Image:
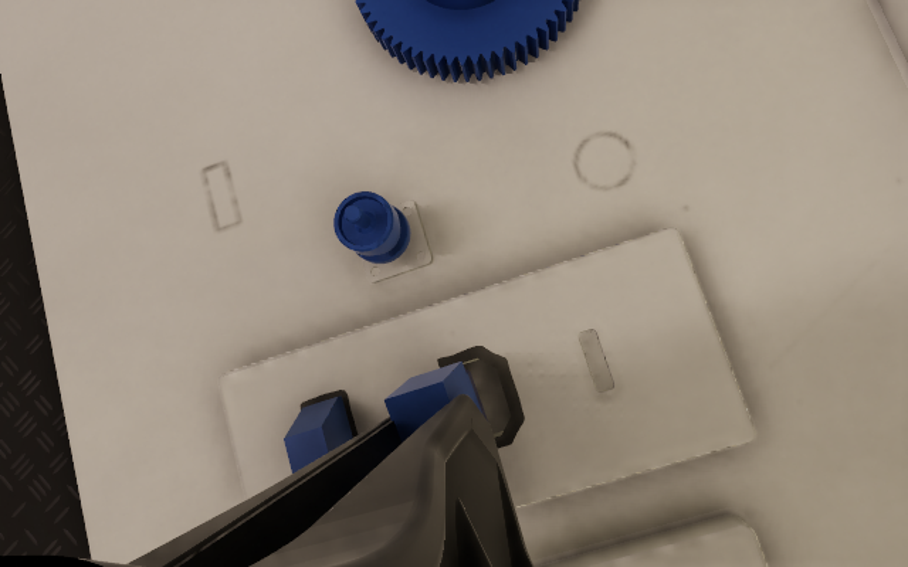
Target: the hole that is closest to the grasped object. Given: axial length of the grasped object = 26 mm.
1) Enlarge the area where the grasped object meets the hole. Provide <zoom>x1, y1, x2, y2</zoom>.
<zoom>400, 340, 550, 490</zoom>
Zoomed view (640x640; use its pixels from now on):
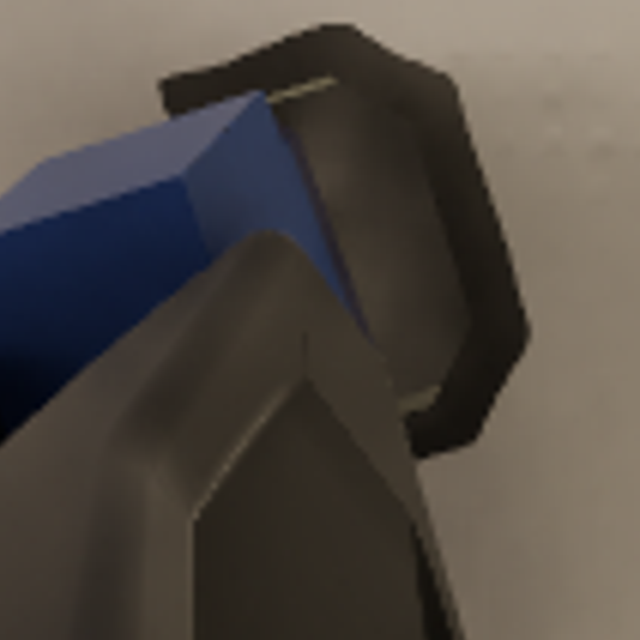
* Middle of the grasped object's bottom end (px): (269, 265)
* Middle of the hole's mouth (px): (353, 248)
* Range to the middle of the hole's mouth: 14.2 cm
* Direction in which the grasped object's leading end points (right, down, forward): [0.24, -0.11, 0.97]
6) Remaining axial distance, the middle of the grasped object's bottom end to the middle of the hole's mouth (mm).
Unclear when looking along the axis: roughly 0 to 14 mm. A side view would help.
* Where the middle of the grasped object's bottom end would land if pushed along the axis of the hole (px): (280, 260)
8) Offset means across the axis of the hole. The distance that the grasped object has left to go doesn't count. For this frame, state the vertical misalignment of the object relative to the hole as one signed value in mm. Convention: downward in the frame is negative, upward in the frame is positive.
-0.7 mm
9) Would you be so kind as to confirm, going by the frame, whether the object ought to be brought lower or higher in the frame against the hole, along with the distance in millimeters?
Higher, 0.7 mm
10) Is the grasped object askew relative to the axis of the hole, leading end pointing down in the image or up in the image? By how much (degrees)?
Unclear from this view: probably between 20° up and 18° down. I'd look again from closer, or from another side.
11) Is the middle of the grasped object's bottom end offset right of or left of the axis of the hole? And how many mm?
4.0 mm left
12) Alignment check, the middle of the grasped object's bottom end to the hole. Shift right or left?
Right
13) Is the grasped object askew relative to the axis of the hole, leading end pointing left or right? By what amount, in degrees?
Hard to tell from this view: probably between 4° left and 33° right. I'd look again from closer, or from another side.
